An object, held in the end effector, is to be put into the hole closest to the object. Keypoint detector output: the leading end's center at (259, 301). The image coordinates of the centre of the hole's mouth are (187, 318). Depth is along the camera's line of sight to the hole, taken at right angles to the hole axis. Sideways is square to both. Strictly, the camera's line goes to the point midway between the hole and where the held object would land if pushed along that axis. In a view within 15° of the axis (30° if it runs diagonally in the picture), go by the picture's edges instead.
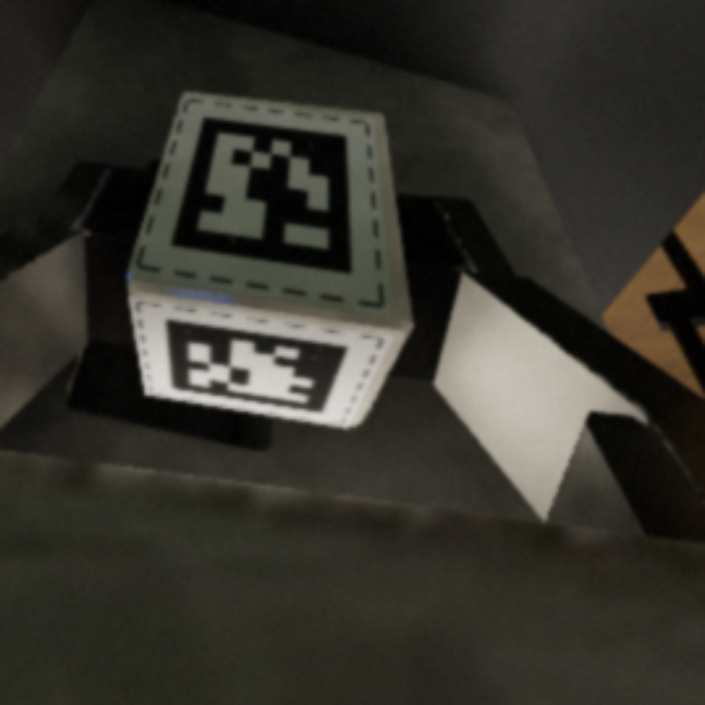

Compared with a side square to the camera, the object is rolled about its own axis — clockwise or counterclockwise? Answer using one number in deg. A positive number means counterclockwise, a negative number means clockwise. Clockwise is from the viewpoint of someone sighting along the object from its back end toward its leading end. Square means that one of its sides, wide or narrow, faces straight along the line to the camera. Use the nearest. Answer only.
3
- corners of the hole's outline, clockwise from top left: (122, 212), (279, 253), (270, 454), (62, 406)
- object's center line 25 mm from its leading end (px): (272, 207)
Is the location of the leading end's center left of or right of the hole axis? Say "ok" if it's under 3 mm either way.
right
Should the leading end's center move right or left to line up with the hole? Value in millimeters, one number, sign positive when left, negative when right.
8.4
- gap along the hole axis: 11.6 mm
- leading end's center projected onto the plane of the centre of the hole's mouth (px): (239, 331)
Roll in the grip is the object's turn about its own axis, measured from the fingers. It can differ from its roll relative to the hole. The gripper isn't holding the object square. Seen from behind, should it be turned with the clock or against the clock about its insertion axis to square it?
It should be turned against the clock.
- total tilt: 14°
